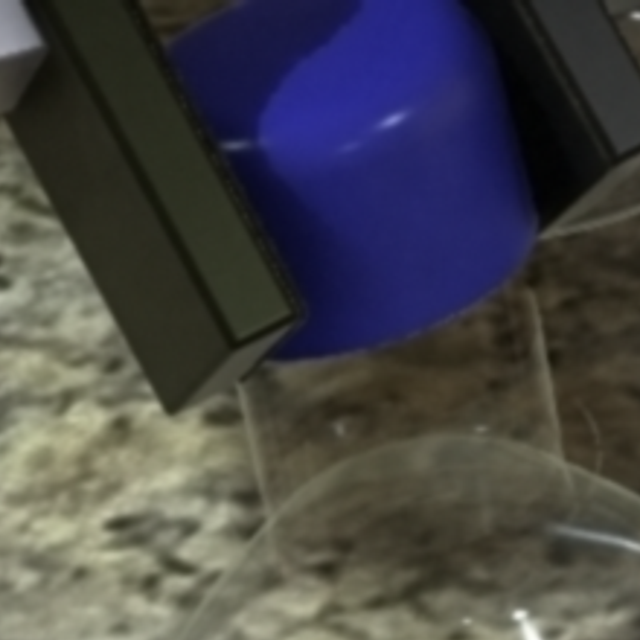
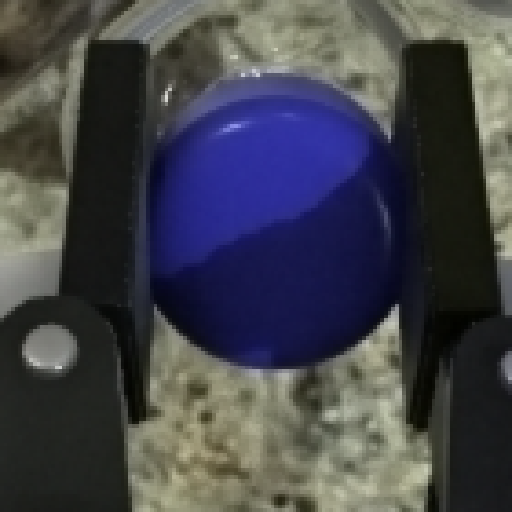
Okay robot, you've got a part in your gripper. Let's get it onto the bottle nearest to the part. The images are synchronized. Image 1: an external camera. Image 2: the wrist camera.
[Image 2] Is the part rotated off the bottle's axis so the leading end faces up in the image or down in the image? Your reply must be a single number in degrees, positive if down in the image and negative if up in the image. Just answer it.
-8
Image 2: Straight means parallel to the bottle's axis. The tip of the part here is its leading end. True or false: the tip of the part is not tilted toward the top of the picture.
False
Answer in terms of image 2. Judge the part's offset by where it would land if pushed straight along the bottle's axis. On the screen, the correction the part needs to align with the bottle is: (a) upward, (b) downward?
(a) upward
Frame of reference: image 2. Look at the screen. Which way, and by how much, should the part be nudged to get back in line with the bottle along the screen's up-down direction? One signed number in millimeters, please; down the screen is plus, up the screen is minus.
-4 mm
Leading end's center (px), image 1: (351, 265)
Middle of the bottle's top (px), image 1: (385, 336)
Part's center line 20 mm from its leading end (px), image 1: (294, 47)
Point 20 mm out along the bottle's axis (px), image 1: (345, 132)
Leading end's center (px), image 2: (274, 202)
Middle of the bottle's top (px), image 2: (275, 165)
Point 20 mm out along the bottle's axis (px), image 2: (279, 176)
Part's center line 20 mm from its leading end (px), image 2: (275, 244)
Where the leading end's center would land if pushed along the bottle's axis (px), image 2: (273, 198)
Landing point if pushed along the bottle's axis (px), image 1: (361, 314)
